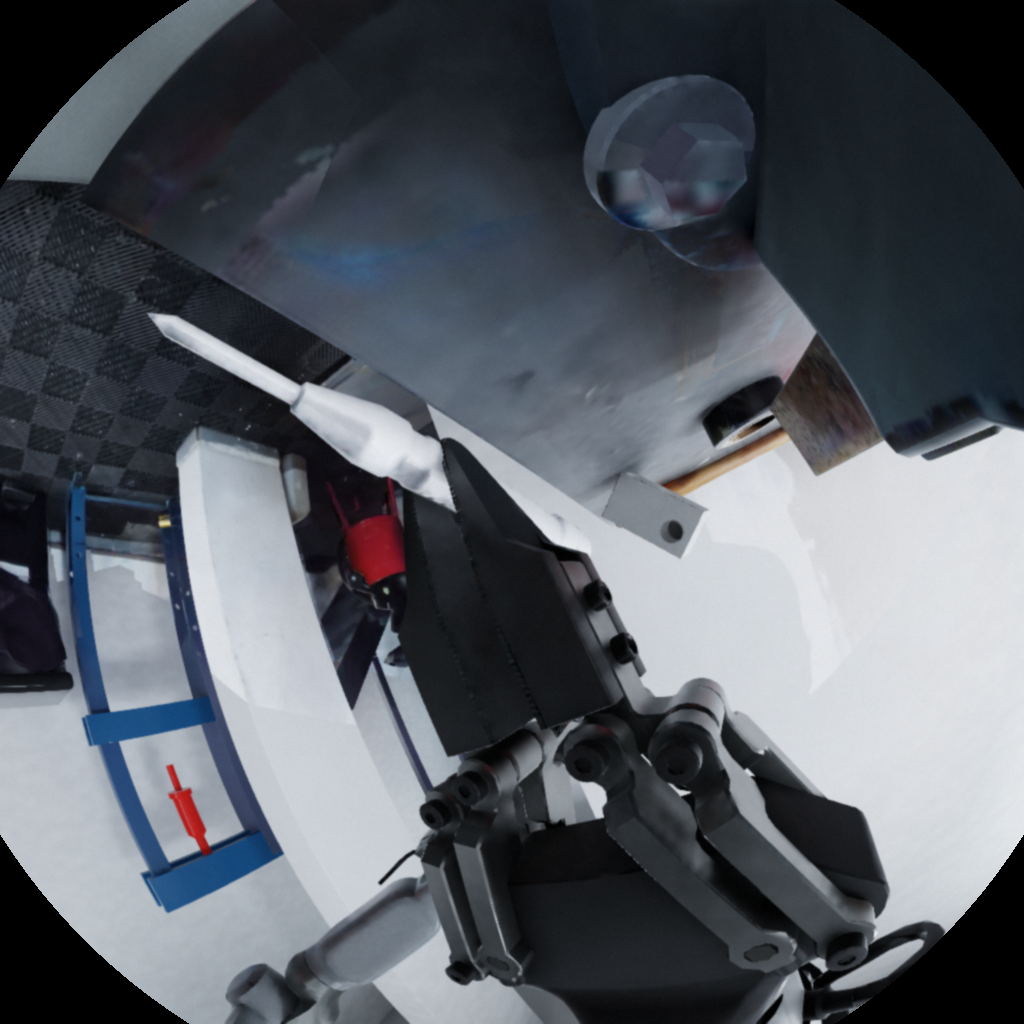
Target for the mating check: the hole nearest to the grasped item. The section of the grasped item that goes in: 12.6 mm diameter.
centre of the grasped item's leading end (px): (580, 552)
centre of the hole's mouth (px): (671, 531)
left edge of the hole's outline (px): (660, 531)
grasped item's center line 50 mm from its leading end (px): (473, 493)
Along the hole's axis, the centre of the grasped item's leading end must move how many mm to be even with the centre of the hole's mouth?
Hard to tell when looking along the axis: about 130 to 159 mm. A side view would help.
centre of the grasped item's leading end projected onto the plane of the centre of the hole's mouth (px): (671, 524)
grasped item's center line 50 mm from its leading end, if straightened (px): (487, 578)
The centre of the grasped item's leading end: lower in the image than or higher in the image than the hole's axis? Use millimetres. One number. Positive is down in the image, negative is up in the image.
-5.0
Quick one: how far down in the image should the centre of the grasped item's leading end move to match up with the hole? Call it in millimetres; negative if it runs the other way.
5.0
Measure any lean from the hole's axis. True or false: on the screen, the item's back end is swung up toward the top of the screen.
True
